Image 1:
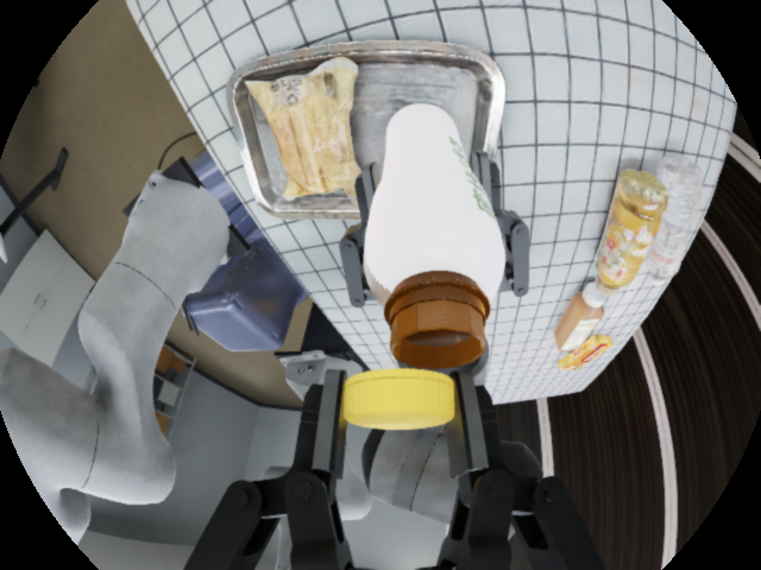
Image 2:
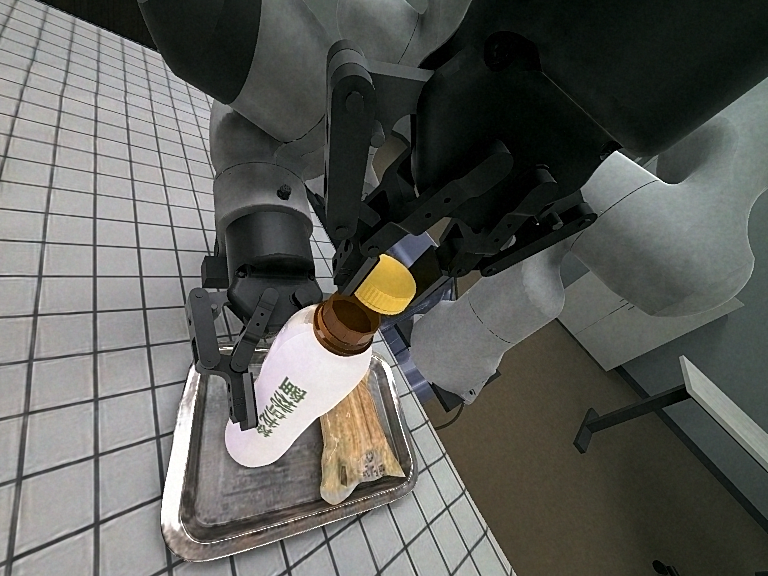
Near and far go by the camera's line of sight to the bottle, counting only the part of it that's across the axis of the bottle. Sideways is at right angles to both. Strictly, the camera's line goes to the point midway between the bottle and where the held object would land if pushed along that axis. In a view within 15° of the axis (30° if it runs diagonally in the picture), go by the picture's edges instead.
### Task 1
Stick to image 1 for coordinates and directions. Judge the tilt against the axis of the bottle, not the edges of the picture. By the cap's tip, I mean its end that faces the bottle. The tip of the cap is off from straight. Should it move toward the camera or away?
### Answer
away

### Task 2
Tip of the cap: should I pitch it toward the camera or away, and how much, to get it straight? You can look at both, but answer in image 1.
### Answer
Away, 2°

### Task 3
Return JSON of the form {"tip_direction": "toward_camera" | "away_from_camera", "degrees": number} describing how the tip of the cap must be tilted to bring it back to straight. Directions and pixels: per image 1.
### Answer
{"tip_direction": "away_from_camera", "degrees": 2}

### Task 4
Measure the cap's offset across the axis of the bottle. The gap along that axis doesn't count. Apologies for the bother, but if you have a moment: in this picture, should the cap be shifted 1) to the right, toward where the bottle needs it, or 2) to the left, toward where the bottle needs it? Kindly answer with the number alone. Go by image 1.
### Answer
1

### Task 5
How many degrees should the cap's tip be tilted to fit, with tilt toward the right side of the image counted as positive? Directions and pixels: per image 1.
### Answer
3°

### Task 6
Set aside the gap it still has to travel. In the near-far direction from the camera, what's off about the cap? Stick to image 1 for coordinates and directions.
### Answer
It's too far from the camera.

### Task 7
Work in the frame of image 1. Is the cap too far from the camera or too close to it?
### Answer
Too far from the camera, by 9.9 mm.
